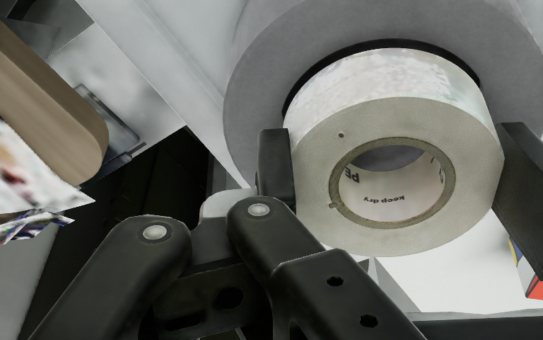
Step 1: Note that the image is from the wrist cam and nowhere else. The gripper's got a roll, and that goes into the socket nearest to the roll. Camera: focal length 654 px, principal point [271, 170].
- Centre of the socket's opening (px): [382, 128]
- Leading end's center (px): [383, 135]
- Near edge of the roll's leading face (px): [370, 48]
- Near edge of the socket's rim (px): [369, 40]
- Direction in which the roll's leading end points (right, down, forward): [0.03, -0.67, 0.75]
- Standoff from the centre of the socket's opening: 8 mm
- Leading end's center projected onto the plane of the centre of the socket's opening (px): [380, 116]
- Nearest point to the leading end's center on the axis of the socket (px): [385, 147]
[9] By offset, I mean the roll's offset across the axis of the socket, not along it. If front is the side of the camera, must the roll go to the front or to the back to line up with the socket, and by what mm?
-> To the back, 4 mm.
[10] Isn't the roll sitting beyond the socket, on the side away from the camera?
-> No
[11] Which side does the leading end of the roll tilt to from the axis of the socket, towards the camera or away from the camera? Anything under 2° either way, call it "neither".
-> neither
